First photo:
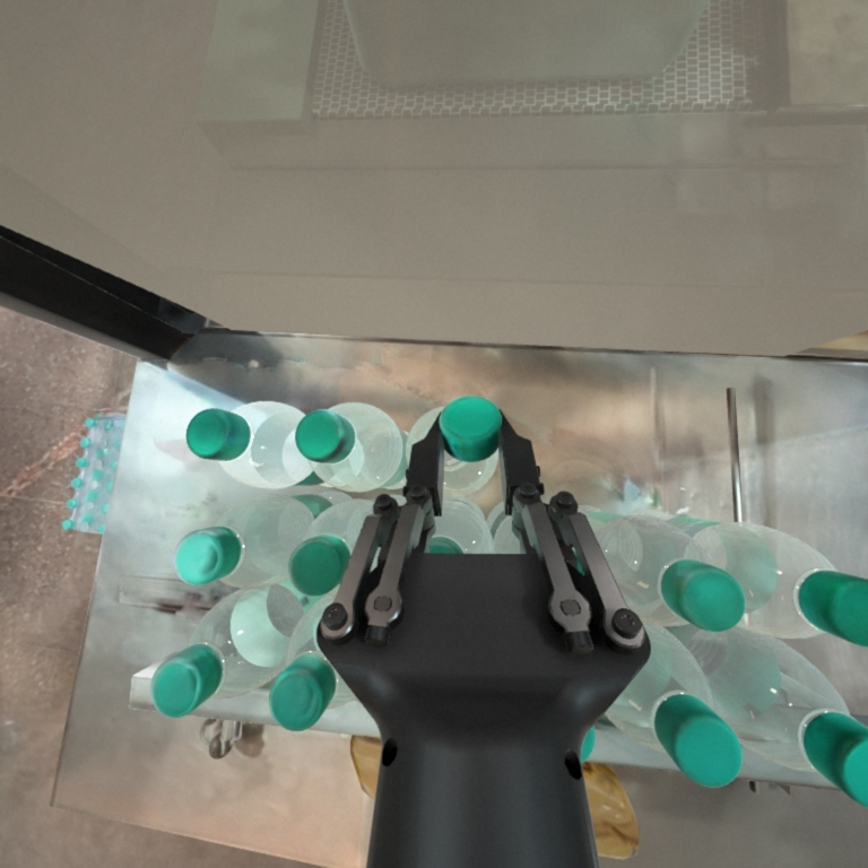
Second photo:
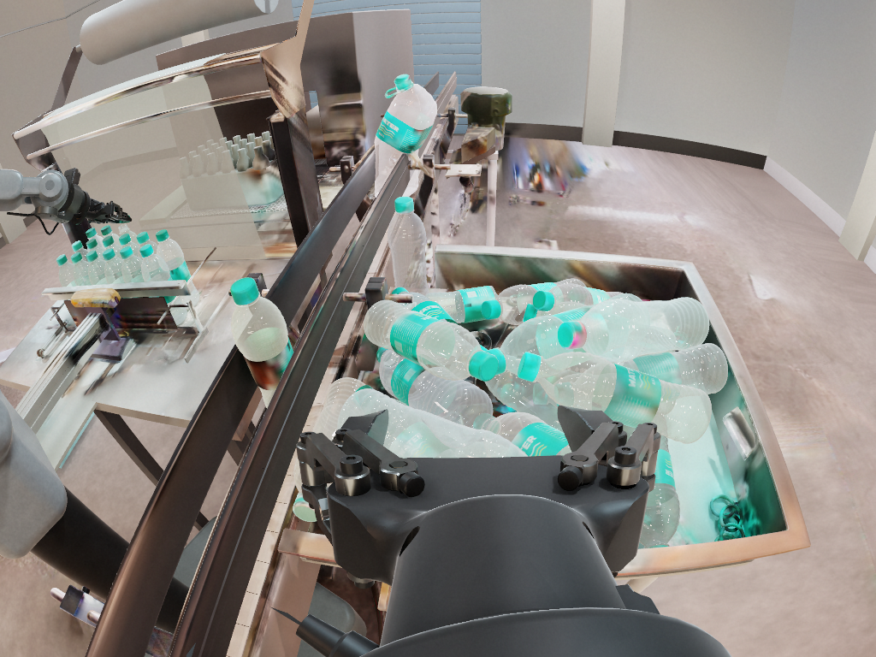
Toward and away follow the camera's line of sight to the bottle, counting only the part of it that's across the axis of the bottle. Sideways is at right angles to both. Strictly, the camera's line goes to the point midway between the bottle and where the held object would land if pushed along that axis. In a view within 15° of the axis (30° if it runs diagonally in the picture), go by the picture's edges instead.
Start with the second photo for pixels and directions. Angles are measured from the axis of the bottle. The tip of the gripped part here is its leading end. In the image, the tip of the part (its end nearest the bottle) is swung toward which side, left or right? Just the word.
left

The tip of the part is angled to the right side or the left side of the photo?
It is angled to the left side.

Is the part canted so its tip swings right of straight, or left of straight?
Left

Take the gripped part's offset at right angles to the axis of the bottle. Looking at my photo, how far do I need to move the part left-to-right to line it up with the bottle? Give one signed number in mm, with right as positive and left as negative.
-9.9 mm

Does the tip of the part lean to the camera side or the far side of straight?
It leans to the camera side, by 24°.

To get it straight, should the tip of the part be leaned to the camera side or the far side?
Lean it 24° to the far side.
